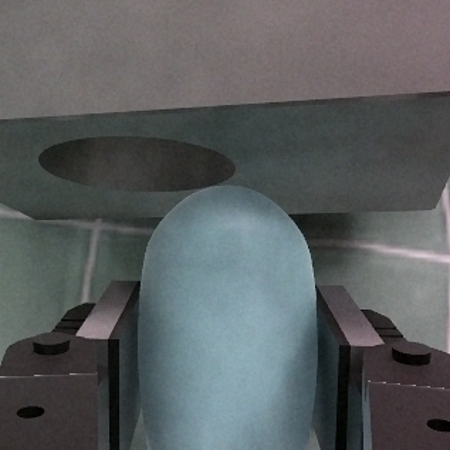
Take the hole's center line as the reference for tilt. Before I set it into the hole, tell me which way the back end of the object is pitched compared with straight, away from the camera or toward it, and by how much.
Toward the camera by 7°
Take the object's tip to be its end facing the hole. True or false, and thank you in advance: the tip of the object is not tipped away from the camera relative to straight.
False
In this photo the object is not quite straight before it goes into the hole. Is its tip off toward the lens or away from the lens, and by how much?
Away from the lens, 7°
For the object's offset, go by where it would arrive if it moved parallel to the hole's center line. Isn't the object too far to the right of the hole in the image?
Yes
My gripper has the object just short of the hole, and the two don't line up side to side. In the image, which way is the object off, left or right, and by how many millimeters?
Right, 17.1 mm
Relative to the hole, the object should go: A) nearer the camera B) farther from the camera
A
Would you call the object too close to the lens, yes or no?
No
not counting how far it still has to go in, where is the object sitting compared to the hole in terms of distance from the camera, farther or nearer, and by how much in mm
farther, 2.2 mm
